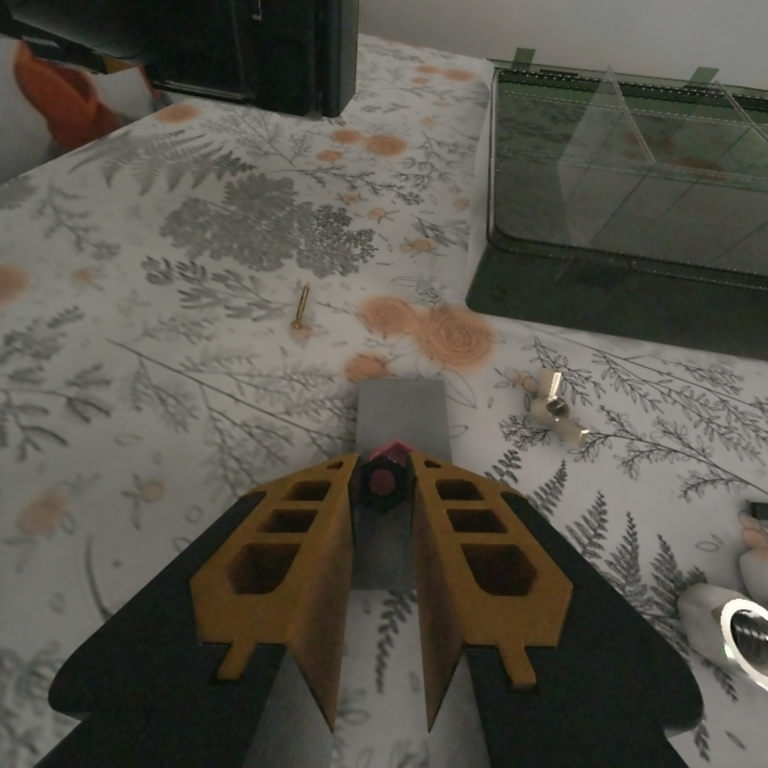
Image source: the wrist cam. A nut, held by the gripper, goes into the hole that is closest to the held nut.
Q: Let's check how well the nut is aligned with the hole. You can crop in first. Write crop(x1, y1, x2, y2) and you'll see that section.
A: crop(330, 420, 470, 560)
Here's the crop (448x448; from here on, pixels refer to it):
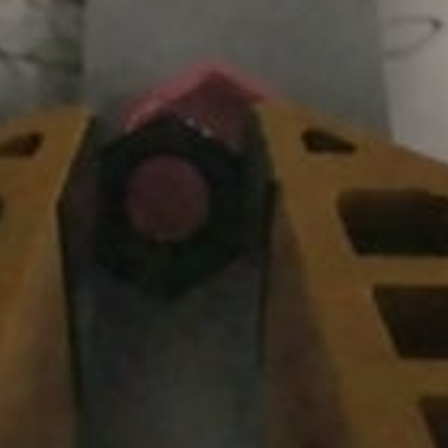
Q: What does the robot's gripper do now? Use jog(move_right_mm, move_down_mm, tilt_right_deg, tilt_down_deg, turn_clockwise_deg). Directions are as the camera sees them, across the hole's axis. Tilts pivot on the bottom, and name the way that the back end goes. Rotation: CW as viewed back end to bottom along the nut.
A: jog(6.0, -4.0, 2, -10, 0)
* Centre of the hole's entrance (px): (214, 165)
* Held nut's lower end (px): (167, 195)
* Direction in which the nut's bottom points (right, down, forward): [0.01, 0.26, 0.96]
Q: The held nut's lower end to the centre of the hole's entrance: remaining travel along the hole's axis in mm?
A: Can't tell exactly when looking along the axis: probably 0 to 12 mm. A side view would settle it.
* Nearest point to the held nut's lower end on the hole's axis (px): (216, 160)
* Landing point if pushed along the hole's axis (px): (167, 197)
